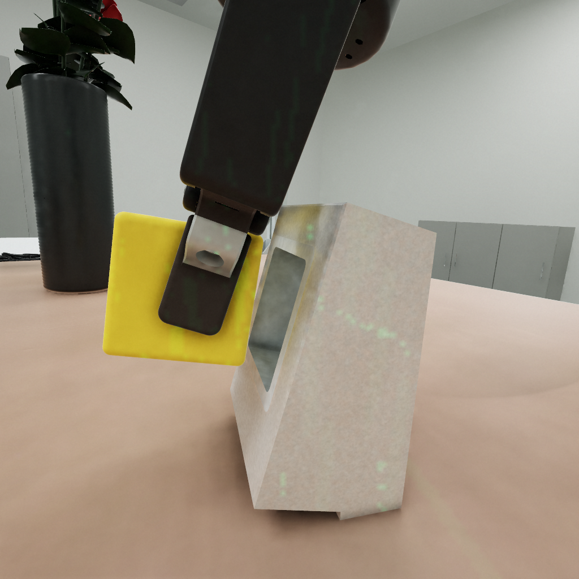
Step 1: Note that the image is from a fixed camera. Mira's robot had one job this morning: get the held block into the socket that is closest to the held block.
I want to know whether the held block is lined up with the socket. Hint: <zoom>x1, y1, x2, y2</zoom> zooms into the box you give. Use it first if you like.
<zoom>50, 150, 390, 490</zoom>
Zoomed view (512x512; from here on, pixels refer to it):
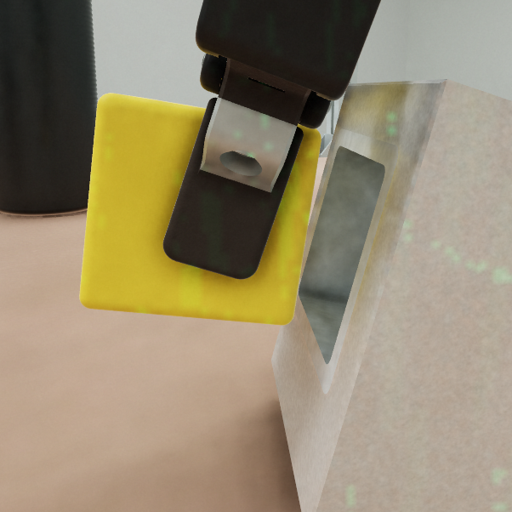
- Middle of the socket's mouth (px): (334, 241)
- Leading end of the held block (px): (300, 213)
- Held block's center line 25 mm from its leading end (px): (211, 201)
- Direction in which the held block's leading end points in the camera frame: [0.97, 0.13, 0.21]
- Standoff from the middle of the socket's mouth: 11 mm
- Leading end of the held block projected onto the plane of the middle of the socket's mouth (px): (334, 221)
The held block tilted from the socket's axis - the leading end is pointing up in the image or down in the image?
Up
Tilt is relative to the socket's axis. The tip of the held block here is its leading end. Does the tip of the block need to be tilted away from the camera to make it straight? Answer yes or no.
yes
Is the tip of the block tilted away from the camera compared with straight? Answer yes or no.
no
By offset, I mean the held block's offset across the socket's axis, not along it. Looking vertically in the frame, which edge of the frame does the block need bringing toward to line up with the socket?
The bottom edge
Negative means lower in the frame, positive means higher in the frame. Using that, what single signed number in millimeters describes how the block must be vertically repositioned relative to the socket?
-6 mm
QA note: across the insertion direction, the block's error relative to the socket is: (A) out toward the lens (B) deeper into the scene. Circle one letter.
B
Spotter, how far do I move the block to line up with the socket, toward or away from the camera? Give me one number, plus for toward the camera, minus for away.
+4 mm
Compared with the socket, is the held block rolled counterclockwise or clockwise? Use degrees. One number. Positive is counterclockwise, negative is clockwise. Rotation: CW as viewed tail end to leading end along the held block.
2
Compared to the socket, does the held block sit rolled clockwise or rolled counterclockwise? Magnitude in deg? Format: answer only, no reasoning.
2 degrees counterclockwise
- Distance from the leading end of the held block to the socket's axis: 7 mm
